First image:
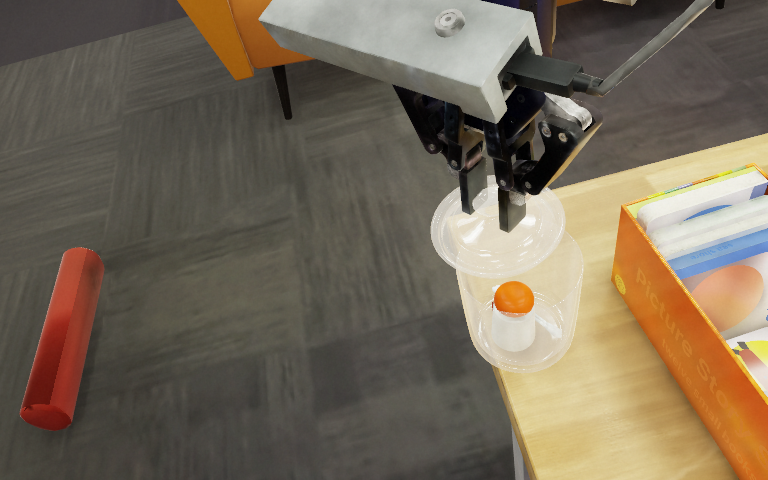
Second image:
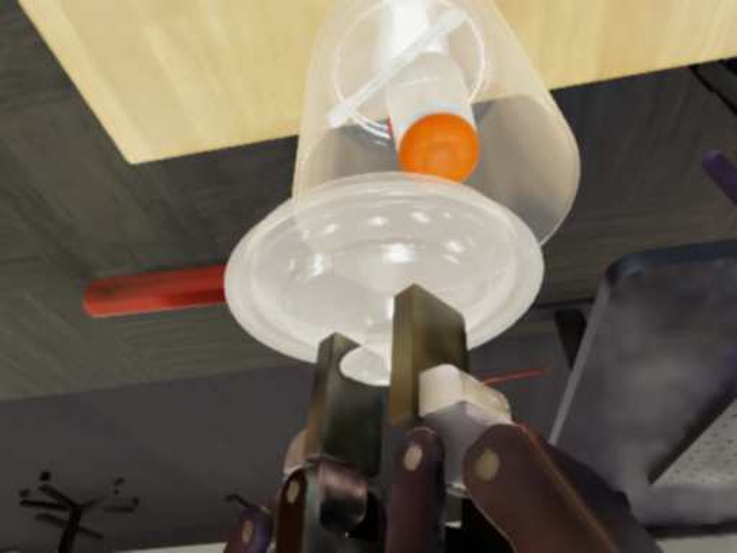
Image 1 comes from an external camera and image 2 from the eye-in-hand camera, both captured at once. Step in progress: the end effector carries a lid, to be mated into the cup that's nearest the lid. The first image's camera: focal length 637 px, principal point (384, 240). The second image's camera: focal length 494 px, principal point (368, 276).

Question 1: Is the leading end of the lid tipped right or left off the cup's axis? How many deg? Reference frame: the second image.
0°
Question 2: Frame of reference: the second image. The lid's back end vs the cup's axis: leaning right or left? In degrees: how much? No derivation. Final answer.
0°
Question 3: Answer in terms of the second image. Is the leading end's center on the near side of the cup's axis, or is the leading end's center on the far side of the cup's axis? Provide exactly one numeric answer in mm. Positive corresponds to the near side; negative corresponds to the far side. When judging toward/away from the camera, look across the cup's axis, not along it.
-8.9
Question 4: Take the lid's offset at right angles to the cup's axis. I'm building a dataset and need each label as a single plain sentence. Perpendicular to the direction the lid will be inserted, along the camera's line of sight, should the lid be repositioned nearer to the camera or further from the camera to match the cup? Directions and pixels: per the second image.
It should be repositioned nearer to the camera.
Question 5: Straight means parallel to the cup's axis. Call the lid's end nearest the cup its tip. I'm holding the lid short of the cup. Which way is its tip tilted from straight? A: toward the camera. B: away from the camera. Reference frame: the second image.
A
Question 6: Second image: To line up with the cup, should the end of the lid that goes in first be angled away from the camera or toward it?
away
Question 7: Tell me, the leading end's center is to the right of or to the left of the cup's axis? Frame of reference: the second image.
Left
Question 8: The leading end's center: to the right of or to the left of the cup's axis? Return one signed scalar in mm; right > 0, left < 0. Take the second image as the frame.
-18.9
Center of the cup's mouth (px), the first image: (518, 262)
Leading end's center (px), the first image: (497, 231)
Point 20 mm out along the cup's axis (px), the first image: (517, 244)
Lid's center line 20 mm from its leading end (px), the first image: (494, 213)
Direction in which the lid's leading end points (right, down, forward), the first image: [0.24, 0.63, 0.74]
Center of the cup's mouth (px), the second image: (434, 207)
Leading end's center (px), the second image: (382, 271)
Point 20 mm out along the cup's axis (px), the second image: (442, 254)
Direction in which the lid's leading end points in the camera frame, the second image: [-0.05, -0.81, 0.58]
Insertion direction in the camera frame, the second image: [-0.04, -0.77, 0.64]
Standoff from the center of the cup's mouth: 15.8 mm
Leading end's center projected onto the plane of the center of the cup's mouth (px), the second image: (379, 234)
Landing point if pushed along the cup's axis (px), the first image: (498, 245)
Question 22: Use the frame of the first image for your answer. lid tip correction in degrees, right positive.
-4
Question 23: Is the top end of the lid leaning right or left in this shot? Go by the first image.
Left.
